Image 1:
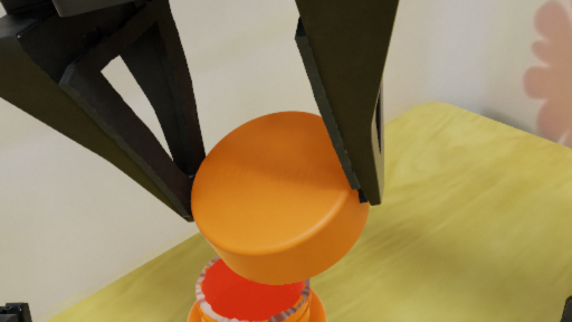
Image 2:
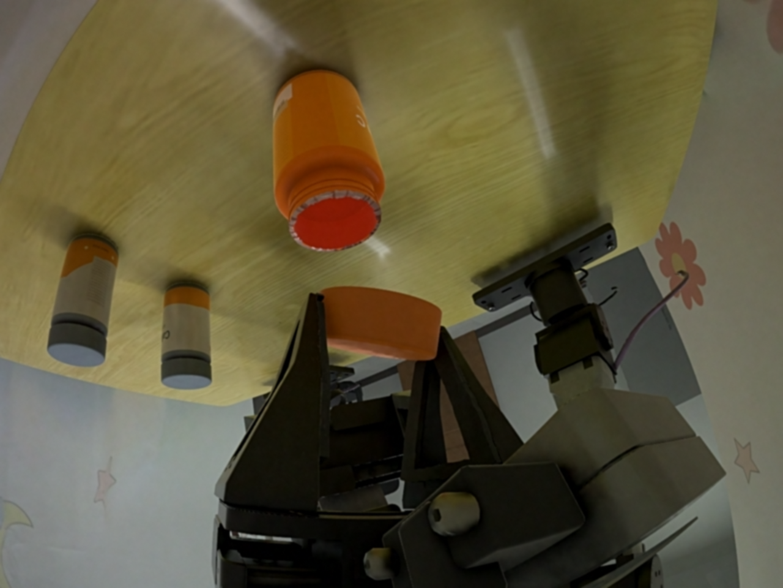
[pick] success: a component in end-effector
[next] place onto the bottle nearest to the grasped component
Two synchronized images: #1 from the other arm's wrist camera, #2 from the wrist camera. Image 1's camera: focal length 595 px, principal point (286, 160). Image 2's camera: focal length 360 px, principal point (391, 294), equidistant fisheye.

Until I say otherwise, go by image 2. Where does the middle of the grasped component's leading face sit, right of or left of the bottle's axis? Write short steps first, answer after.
Leading end at (380, 305), bottle at (336, 224)
Gap along the axis ≈ 36.3 mm
Pushed straight on, it lands at (363, 234)
Its miss has a component of 24.7 px right
Scale that way ≈ 2.27 px/mm
Offset = 24.7 / 2.27 = 10.9 mm
Answer: right
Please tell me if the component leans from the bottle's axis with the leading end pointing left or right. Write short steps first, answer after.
Leading end at (380, 305)
10 mm back along its center line: (376, 329)
If it were straight, that would be at (385, 327)
The difference has a component of 9.2 px left
At about 2.53 px/mm, that's 9.2 / 2.53 = 3.6 mm
Its rear end leans asin(3.6 / 10) = 21° that way, so its leading end points right
Answer: right
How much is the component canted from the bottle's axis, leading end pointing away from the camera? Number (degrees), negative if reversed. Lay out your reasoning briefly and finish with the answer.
If it were straight, the component would be seen about 65° from end-on
It's seen about 77° from end-on
Its rear end leans 77 - 65 = 12° away from the camera, so its leading end points towards the camera
Answer: -12
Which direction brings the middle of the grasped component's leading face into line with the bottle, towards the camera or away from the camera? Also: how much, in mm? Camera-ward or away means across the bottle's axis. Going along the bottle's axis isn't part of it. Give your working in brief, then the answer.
Image 2: leading end at (380, 305), bottle at (336, 224)
Image 1: leading end at (289, 209), bottle at (253, 281)
Let g be the gap along the axis, d the offset away from image 2's camera, and s the offset to the right in image 2
s ≈ 10.8 mm
In image 2 it looks 34.6 mm out along the axis: 0.78 g + 0.62 d - 0.03 s = 34.6
In image 1 it looks 20.4 mm out along the axis: 0.71 g - 0.68 d + 0.15 s = 20.4
Solving: g = 36.5 mm, d = 10.5 mm
Answer: towards, 10.5 mm
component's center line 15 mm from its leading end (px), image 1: (273, 182)
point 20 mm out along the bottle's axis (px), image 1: (249, 237)
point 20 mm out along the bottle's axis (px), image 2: (343, 263)
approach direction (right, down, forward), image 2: [-0.22, -0.87, 0.44]
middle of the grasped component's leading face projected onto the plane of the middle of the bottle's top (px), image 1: (292, 294)
